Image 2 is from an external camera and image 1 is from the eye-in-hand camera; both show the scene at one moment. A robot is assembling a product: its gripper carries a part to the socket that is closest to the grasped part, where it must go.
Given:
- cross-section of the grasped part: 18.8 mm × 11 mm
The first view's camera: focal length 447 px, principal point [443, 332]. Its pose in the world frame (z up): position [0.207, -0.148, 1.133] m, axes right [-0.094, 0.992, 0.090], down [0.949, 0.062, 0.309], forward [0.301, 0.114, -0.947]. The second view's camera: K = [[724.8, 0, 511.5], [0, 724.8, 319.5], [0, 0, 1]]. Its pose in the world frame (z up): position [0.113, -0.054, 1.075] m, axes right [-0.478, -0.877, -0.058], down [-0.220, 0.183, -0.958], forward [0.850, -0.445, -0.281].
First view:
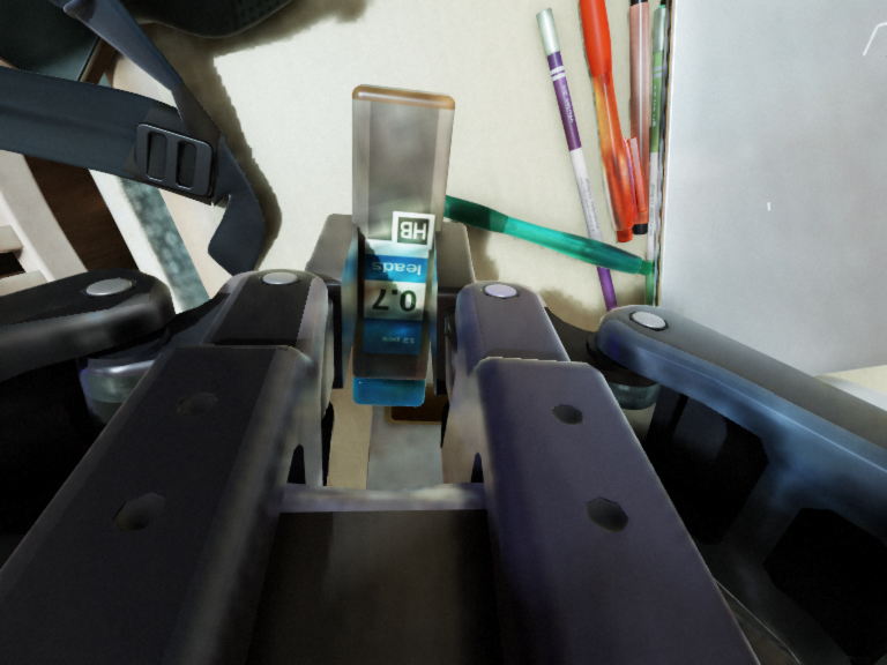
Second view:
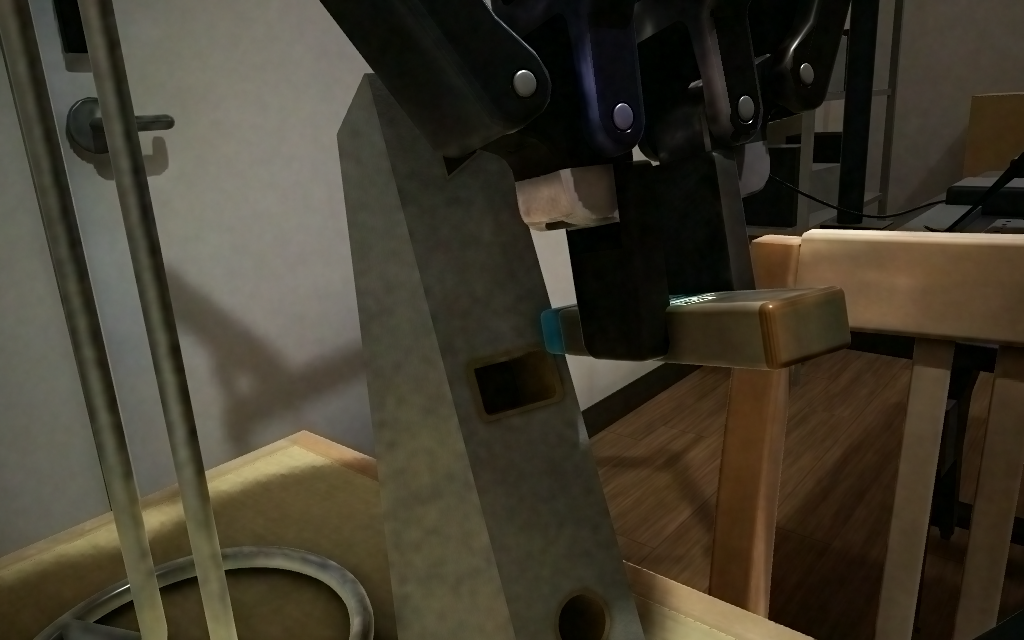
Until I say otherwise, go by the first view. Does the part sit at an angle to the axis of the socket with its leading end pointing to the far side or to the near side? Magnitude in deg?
Near side, 12°

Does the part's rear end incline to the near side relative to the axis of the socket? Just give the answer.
No

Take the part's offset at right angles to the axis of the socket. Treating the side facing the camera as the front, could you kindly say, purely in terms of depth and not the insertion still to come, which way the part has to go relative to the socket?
Toward the back

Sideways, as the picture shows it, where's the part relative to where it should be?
Too far left

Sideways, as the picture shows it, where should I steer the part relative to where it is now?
Further right

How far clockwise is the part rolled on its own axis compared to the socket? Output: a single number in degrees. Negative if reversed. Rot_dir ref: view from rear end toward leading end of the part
0

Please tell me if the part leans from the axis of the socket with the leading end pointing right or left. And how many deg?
Right, 1°

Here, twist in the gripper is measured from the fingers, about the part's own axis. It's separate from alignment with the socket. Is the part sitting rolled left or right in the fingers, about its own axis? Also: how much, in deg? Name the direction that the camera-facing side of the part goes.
0°

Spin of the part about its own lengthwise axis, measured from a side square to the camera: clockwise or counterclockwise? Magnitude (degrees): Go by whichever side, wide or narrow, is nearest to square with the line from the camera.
0°
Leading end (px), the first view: [388, 395]
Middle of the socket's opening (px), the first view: [426, 403]
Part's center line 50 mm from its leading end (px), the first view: [398, 213]
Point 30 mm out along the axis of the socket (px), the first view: [436, 333]
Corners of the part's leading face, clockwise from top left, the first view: [355, 382], [422, 384], [423, 409], [352, 407]
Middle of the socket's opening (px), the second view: [516, 381]
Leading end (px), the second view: [571, 325]
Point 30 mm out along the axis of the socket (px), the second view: [571, 364]
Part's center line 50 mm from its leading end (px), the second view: [711, 326]
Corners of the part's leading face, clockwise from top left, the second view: [536, 311], [598, 297], [605, 338], [544, 354]
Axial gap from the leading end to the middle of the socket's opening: 15 mm
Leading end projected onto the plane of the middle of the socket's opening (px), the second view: [545, 336]
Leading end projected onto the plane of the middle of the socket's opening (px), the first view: [386, 428]

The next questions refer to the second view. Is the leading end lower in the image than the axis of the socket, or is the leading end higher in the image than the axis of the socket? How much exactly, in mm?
Higher, 9 mm
